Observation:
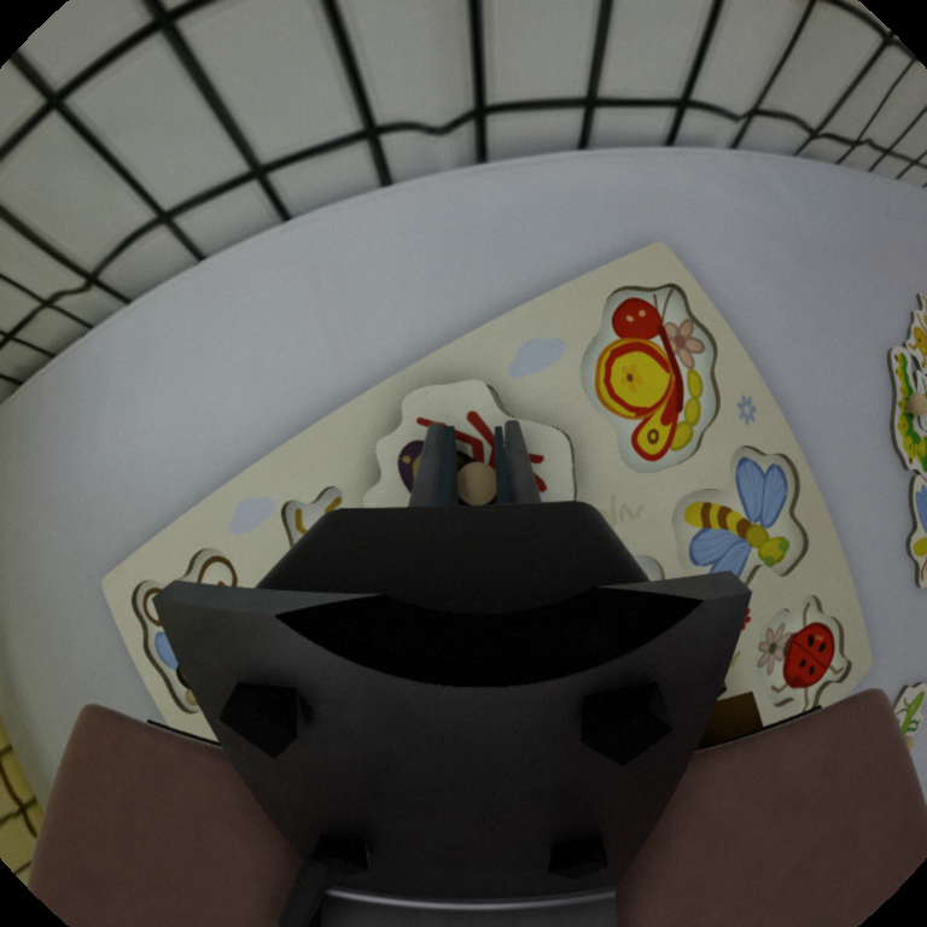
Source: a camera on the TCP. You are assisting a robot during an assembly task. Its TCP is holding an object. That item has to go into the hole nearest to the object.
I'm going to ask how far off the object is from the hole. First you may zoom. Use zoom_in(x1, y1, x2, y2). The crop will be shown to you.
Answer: zoom_in(310, 290, 660, 640)
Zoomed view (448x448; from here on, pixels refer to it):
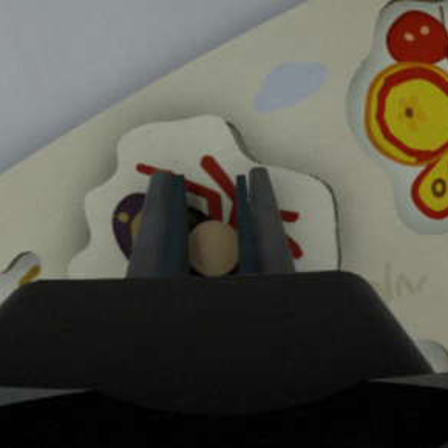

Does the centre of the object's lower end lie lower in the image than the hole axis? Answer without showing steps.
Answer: Yes
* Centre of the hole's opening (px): [217, 241]
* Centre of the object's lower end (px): [203, 247]
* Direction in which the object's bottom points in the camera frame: [0.05, 0.09, 1.00]

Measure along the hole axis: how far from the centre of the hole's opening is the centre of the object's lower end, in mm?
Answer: Can't tell exactly from nearly end-on: about 0 to 14 mm. A side view would settle it.
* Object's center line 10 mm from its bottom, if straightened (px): [201, 244]
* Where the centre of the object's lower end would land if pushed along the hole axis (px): [205, 248]
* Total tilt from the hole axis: 1.9°
